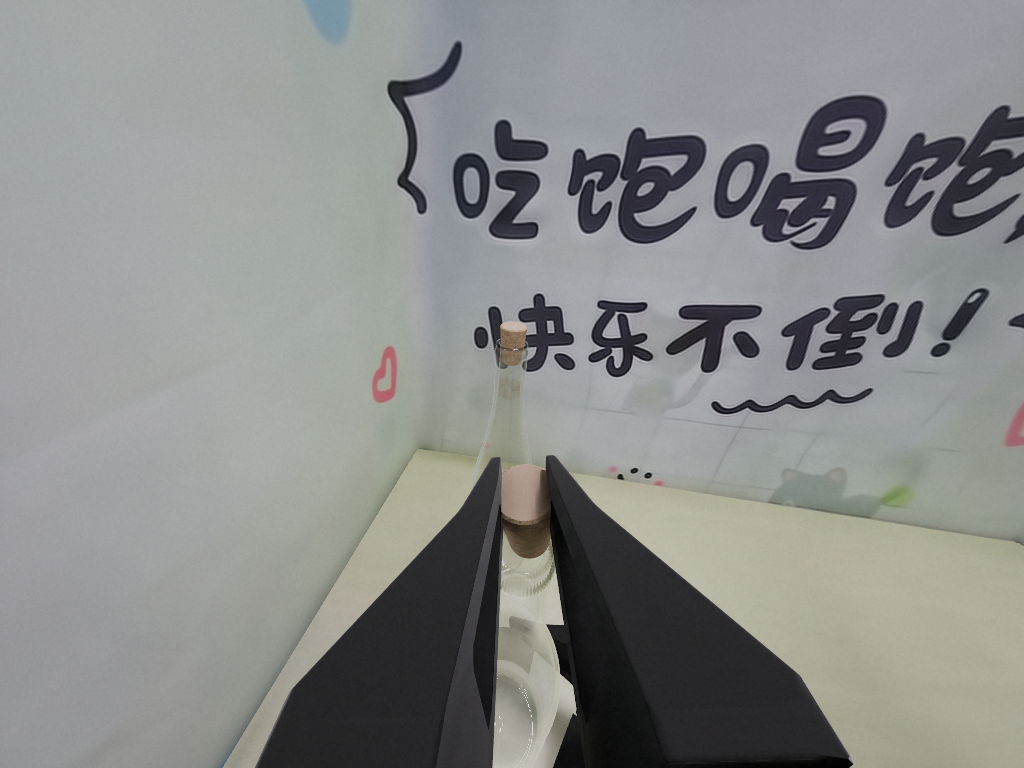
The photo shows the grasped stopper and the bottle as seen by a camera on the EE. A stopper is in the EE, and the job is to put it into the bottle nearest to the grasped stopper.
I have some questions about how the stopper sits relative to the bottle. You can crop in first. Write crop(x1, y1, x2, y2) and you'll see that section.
crop(420, 450, 630, 660)
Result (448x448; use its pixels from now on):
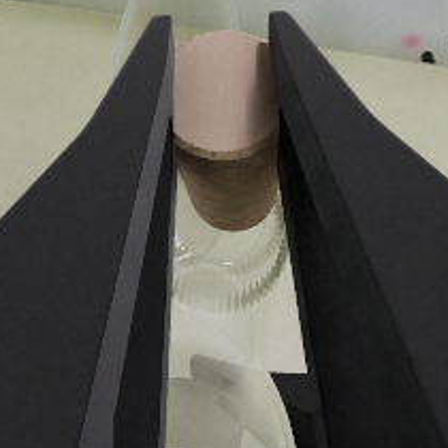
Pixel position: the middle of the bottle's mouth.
[219, 198]
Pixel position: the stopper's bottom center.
[233, 186]
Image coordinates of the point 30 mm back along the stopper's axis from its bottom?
[224, 98]
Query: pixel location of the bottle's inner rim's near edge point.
[211, 253]
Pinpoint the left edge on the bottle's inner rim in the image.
[166, 188]
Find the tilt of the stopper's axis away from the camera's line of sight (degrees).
25°
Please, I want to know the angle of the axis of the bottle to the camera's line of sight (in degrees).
32°
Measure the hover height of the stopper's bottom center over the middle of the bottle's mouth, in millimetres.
13 mm
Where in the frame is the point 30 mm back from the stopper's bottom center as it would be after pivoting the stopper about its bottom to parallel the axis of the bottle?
[249, 79]
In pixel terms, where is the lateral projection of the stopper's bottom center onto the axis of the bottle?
[224, 161]
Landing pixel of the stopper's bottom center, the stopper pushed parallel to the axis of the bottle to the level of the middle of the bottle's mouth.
[227, 224]
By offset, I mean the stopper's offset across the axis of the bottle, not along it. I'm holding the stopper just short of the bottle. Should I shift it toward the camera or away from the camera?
I should shift it away from the camera.
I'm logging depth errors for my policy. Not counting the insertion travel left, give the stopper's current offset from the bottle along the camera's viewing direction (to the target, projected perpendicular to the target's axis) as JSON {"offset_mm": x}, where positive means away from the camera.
{"offset_mm": -5}
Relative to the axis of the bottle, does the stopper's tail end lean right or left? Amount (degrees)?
Left, 7°
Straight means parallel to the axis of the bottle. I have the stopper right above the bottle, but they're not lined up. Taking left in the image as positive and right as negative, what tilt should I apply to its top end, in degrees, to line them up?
-7°
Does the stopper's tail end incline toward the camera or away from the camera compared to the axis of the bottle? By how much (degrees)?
Toward, 8°
